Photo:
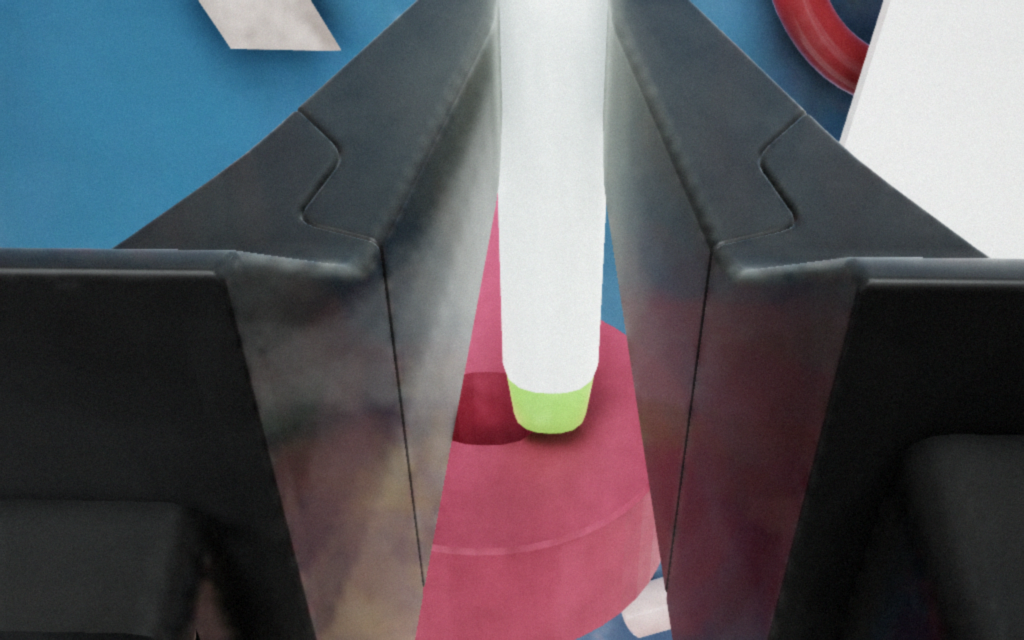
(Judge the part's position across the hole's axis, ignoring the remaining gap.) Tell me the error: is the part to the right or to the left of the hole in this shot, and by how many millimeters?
To the right, 8 millimeters

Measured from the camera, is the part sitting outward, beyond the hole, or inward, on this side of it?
Inward

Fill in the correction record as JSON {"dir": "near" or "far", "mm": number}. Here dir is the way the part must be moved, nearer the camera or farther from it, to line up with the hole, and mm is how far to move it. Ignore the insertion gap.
{"dir": "far", "mm": 4}

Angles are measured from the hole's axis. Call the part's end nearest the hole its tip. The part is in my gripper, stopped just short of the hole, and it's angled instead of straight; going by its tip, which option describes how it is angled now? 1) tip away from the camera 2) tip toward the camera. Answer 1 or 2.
1

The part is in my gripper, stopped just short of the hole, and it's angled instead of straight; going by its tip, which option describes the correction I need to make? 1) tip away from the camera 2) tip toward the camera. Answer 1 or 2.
2
